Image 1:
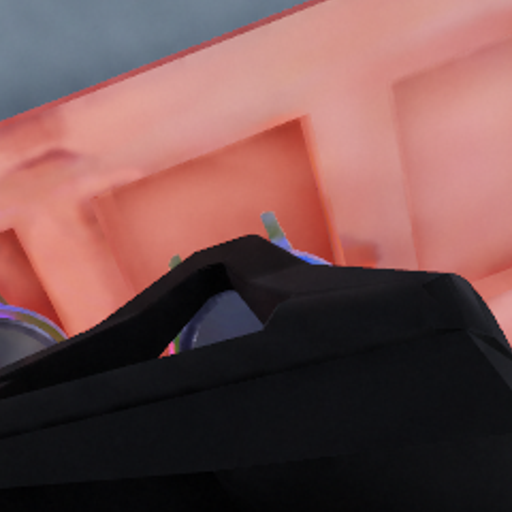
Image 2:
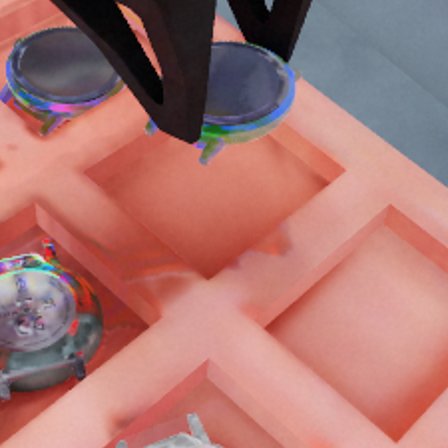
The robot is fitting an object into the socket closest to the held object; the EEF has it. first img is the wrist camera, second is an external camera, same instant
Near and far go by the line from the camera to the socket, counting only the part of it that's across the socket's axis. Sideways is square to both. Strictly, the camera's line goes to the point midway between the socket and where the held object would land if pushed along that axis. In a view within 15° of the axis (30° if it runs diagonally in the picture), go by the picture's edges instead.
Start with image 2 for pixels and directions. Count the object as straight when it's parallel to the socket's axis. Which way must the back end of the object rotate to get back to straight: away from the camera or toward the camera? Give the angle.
Toward the camera, 3°
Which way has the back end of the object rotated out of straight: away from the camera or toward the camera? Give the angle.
Away from the camera, 3°
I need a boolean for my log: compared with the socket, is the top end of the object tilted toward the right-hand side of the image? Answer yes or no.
no
